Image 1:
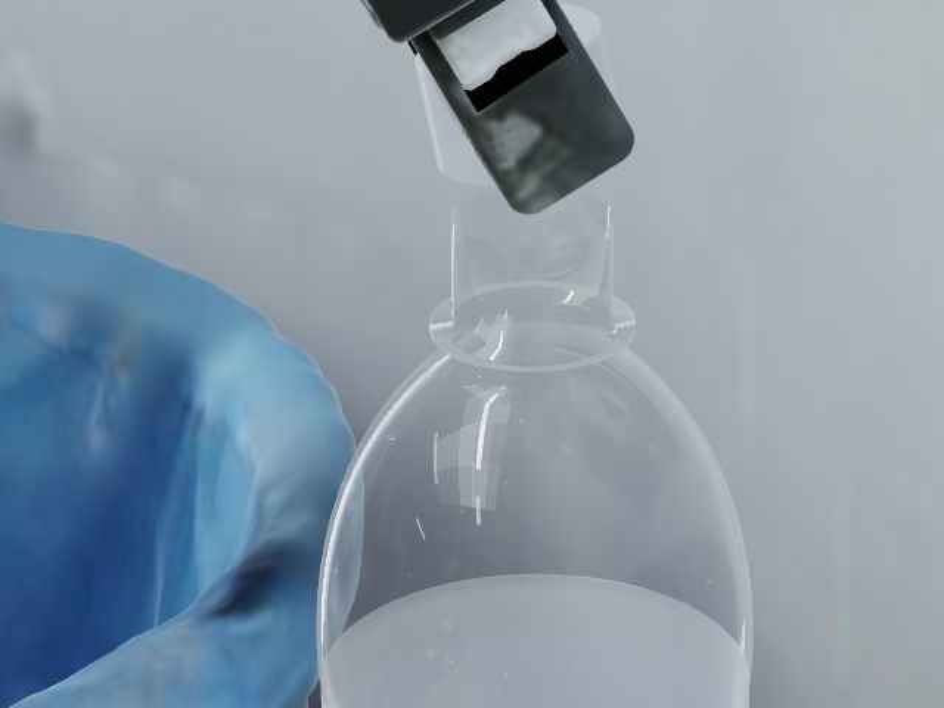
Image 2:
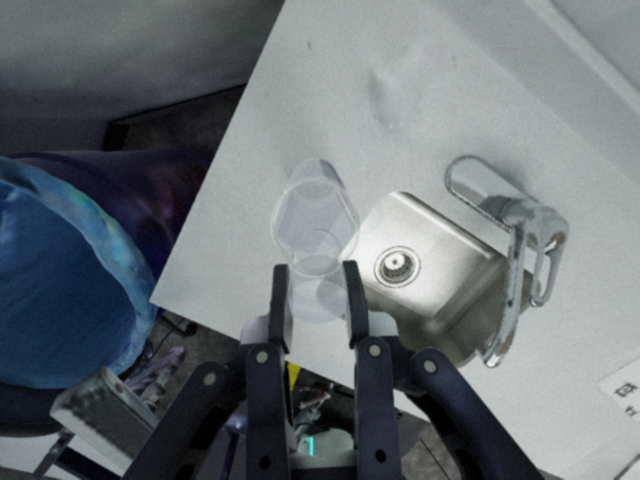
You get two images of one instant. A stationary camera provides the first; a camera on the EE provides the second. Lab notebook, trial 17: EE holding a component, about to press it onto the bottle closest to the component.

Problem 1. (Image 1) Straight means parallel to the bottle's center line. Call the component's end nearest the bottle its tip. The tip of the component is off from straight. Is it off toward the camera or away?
away
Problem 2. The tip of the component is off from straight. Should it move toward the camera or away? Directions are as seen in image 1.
toward
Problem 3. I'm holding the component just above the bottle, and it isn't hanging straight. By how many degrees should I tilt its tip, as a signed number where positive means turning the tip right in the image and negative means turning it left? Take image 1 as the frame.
-11°
